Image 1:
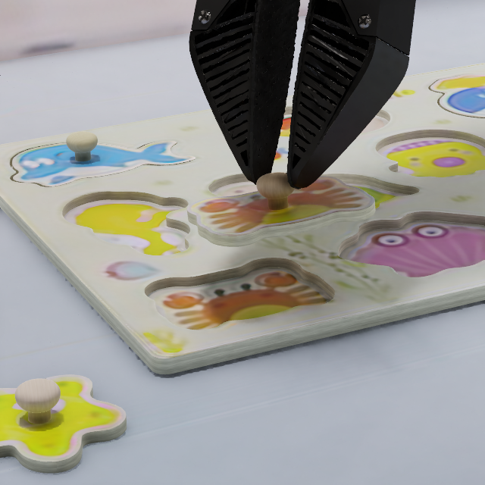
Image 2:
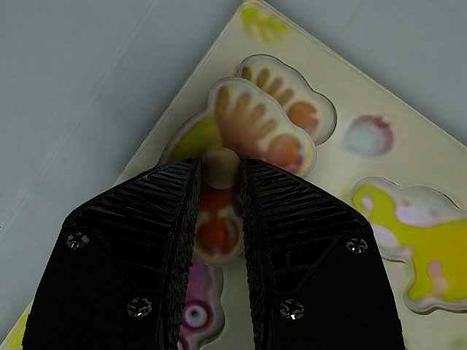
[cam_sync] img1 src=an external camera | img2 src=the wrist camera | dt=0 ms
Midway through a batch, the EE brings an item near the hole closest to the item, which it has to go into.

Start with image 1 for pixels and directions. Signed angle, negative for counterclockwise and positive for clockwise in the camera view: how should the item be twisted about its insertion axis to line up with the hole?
-3°

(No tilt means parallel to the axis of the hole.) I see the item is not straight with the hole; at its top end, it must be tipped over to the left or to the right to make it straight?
It must be tipped to the right.

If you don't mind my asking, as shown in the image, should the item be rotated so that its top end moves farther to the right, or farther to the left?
Its top end should move 4° farther to the right.

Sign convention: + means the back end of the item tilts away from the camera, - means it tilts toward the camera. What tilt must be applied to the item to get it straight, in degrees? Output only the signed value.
-3

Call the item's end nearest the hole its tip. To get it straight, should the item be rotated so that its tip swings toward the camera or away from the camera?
Away from the camera

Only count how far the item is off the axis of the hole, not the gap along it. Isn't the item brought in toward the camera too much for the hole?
No

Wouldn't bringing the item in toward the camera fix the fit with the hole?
Yes

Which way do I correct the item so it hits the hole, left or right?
left

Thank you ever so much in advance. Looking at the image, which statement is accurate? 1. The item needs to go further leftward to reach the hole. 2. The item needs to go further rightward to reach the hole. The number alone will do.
1
